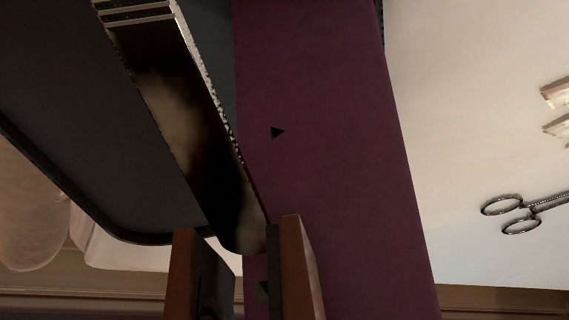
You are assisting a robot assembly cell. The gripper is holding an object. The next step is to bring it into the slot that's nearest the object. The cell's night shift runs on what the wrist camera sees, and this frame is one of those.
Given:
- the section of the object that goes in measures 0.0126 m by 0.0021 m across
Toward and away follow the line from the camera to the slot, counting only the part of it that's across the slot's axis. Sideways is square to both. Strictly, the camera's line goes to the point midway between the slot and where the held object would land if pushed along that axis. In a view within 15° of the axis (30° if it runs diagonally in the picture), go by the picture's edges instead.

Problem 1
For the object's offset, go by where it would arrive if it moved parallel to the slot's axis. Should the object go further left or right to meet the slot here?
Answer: right
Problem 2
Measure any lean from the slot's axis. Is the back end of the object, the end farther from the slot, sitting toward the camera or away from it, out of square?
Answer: Away from it
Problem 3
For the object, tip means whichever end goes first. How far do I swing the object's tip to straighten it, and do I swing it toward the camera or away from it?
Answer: 5°, away from the camera
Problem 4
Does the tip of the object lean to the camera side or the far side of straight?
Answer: It leans to the camera side, by 5°.
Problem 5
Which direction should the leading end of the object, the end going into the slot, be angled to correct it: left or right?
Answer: right
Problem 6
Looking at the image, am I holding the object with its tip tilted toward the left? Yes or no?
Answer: Yes
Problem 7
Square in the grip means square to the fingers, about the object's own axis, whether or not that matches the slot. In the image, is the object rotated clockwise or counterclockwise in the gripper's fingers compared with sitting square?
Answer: clockwise
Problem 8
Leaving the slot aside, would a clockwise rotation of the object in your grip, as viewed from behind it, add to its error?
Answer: Yes
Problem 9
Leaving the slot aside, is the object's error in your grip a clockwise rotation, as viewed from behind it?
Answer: Yes
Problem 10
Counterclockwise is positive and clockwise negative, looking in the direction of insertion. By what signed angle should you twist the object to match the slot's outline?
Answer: +4°
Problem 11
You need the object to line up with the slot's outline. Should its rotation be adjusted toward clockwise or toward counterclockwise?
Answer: It should be adjusted toward counterclockwise.
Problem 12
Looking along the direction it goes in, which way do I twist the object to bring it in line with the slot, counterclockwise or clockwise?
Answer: Twist it 4° counterclockwise.
